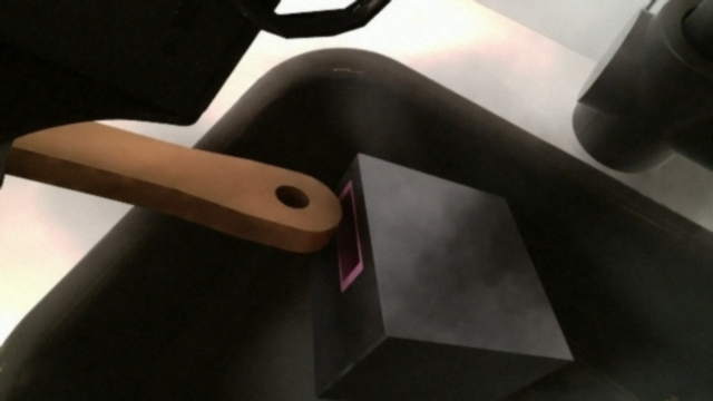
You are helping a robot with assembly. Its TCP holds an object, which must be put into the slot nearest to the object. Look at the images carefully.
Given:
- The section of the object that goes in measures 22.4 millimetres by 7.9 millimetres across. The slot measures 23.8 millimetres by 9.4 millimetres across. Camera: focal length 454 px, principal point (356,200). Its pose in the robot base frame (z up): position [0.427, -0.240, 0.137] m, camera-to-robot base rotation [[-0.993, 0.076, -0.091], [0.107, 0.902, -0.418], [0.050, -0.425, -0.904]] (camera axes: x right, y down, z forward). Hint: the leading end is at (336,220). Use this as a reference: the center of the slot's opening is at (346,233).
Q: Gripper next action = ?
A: Tilt the object's back end 4° toward the camera, pivoting on its leading end. Roll it 8° clockwise, as seen from its back end. Move the object 2.6 mm down in the image and 4.4 mm toward the camera. Then slide it straight in.
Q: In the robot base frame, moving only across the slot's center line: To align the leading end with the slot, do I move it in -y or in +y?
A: +y
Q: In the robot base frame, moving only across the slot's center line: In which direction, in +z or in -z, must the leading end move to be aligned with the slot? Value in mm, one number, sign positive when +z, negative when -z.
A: 2.7
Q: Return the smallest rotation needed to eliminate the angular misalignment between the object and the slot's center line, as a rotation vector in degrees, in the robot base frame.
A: [-1, -3, 2]
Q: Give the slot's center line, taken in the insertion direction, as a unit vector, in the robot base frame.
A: [-0.90, 0.14, -0.42]
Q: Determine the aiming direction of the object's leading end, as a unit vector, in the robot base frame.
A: [-0.91, 0.18, -0.37]
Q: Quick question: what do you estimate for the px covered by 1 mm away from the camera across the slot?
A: 1.6
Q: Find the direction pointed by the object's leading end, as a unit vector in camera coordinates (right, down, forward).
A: [0.91, 0.25, 0.34]
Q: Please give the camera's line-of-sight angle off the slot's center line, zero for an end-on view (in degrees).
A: 66°
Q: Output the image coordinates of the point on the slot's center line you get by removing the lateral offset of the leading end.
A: (340,231)
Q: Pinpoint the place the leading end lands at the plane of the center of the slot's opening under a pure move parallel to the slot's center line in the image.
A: (342,221)
